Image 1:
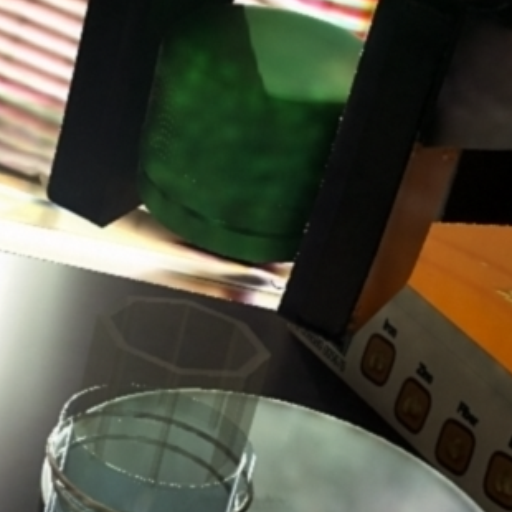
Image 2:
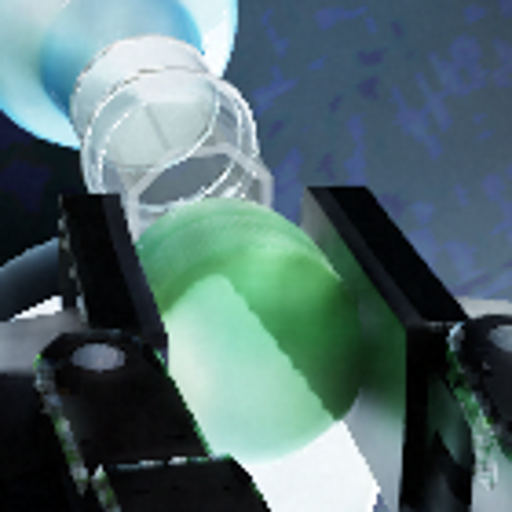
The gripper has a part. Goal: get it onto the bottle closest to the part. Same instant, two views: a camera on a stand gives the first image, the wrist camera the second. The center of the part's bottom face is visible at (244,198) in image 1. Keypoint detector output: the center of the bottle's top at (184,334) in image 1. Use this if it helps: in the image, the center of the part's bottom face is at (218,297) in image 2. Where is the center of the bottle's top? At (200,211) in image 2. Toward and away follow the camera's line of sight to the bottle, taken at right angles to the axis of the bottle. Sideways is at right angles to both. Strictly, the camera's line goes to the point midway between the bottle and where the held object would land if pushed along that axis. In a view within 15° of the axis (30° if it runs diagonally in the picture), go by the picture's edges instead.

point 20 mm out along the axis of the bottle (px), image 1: (225,176)
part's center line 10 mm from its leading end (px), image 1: (263,121)
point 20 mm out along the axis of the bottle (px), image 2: (244,296)
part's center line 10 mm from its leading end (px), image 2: (236,330)
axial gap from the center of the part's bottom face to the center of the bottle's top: 18.0 mm
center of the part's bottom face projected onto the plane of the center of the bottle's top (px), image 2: (181,221)
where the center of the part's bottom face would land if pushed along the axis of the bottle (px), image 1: (207,339)
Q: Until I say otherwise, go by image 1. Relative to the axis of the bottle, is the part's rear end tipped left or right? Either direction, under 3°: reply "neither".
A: neither
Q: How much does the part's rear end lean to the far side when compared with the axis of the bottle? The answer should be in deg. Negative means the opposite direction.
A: -13
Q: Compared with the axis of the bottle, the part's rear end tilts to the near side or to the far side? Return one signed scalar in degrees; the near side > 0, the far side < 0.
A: 13
